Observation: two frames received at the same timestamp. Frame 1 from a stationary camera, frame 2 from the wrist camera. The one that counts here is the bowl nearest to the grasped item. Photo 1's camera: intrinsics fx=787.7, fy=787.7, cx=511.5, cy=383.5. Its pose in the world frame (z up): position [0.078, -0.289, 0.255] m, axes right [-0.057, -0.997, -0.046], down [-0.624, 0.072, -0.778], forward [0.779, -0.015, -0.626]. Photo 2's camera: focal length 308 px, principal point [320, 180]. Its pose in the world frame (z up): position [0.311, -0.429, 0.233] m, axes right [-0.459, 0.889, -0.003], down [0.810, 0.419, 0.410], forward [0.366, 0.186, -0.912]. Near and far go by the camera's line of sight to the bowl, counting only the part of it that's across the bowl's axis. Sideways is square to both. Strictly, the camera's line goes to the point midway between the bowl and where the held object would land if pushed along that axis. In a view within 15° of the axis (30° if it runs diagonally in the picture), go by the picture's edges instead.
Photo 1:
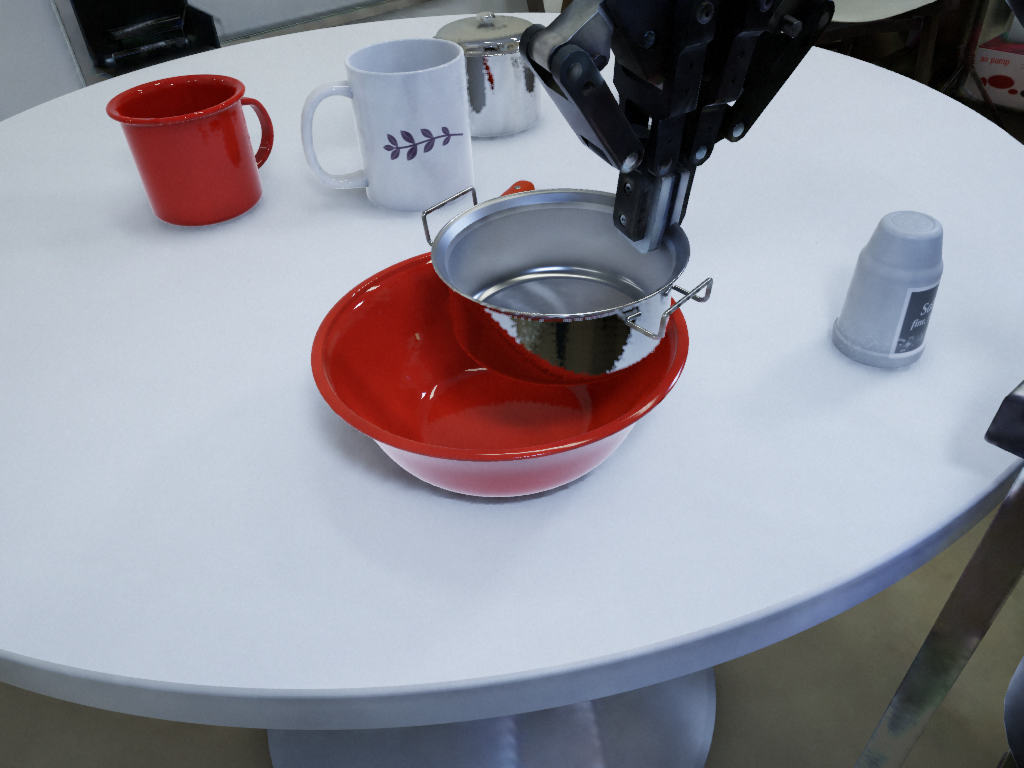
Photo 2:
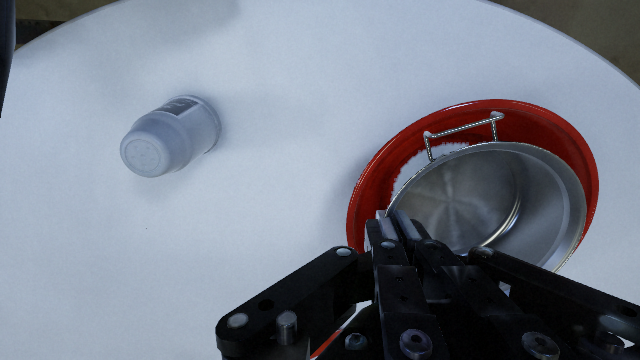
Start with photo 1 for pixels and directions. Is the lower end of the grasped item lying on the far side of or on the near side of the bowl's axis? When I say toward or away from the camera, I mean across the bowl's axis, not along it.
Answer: Near side
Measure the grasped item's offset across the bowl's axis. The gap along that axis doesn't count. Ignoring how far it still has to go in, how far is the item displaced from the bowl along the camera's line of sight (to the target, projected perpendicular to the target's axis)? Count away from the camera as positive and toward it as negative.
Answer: -8.8 mm
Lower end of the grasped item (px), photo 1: [559, 326]
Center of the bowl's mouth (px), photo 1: [498, 329]
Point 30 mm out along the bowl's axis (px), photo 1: [494, 269]
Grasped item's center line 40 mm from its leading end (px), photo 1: [559, 242]
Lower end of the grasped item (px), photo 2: [450, 201]
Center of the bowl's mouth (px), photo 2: [468, 224]
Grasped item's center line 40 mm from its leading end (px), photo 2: [479, 238]
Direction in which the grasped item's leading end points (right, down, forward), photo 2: [0.01, -0.41, 0.91]
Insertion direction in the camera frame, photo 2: [0.00, -0.41, 0.91]
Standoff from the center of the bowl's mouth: 6.1 mm
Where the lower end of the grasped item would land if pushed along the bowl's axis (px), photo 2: [446, 196]
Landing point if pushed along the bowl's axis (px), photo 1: [559, 338]
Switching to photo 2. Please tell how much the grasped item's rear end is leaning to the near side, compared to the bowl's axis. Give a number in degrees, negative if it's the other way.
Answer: 0
